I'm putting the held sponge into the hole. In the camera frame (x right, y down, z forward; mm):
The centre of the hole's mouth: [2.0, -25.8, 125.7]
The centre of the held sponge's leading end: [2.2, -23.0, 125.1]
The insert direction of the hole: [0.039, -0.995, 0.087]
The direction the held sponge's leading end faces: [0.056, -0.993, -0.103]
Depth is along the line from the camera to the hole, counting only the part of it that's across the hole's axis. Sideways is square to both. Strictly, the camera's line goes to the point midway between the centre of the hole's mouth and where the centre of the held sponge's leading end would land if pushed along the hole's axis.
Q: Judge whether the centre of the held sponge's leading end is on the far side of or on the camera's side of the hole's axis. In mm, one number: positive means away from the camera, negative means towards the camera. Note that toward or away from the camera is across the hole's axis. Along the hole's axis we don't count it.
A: 0

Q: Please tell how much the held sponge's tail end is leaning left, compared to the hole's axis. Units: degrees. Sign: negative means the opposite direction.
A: 1

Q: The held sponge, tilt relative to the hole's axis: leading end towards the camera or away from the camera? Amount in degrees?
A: towards, 11 deg

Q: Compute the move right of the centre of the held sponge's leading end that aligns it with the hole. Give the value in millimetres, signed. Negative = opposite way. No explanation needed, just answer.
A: 0
